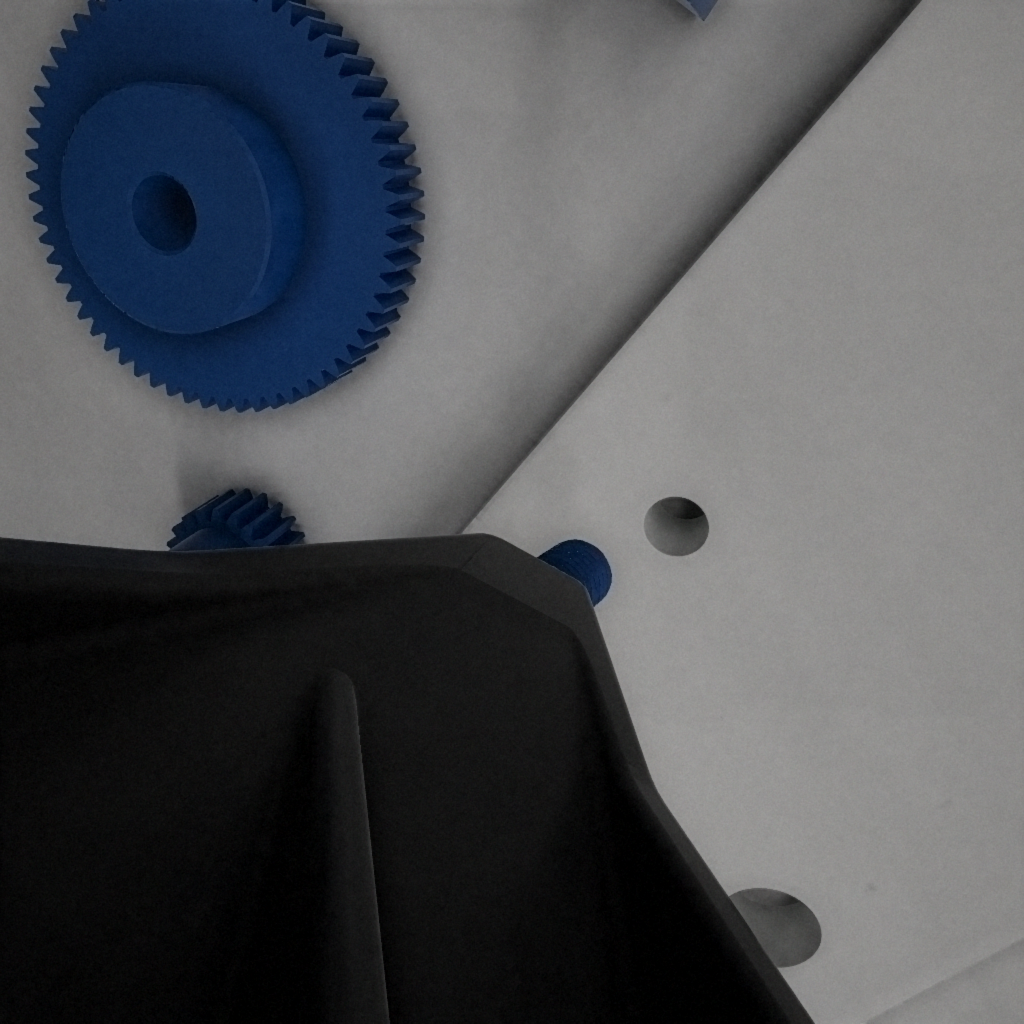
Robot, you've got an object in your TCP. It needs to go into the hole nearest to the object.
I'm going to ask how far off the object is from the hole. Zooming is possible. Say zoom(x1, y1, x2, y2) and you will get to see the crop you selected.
zoom(470, 340, 770, 640)
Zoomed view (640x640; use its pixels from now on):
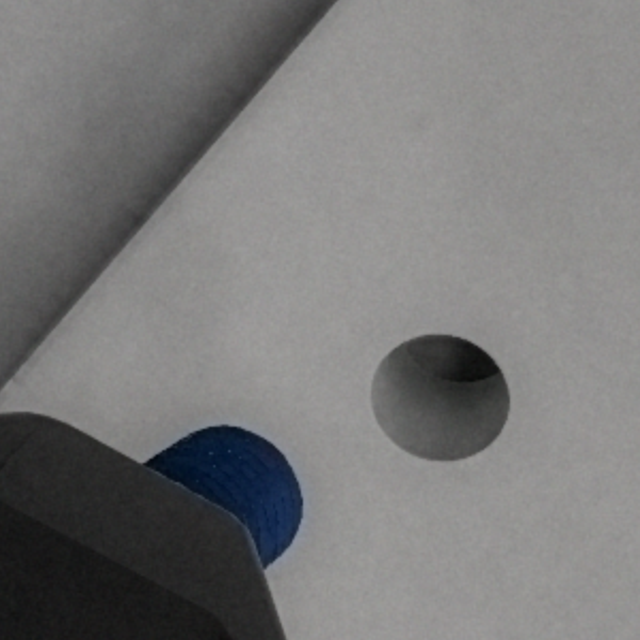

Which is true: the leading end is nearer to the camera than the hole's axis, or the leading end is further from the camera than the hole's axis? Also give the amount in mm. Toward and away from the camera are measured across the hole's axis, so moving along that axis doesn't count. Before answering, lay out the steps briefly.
Leading end at x=232, y=496, hole at x=439, y=399
Gap along the axis ≈ 26.9 mm
Pushed straight in, it lands at x=317, y=325
Its miss has a component of 24.7 px nearer to the camera
Scale that way ≈ 13.79 px/mm
Offset = 24.7 / 13.79 = 1.8 mm
Answer: Nearer, 1.8 mm

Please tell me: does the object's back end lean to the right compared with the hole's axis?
No

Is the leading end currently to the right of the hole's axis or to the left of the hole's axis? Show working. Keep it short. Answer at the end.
Leading end at x=232, y=496, hole at x=439, y=399
Gap along the axis ≈ 26.9 mm
Pushed straight in, it lands at x=317, y=325
Its miss has a component of 140.6 px to the left
Scale that way ≈ 15.1 px/mm
Offset = 140.6 / 15.1 = 9.3 mm
Answer: Left
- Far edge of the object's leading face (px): x=206, y=560
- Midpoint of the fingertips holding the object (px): x=28, y=588
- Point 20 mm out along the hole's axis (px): x=398, y=531
